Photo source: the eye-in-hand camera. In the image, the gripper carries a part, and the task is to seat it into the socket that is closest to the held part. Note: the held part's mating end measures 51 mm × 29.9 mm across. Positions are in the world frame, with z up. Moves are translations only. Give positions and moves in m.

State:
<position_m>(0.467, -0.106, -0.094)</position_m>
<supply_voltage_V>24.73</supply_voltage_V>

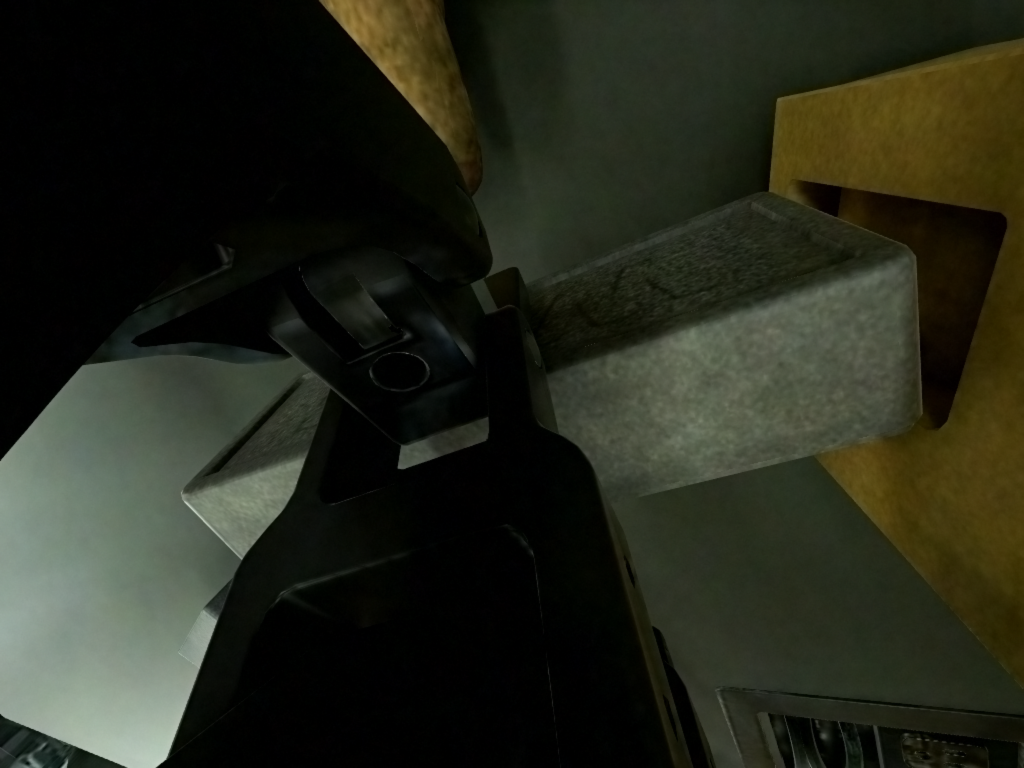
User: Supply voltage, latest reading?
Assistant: 24.73 V
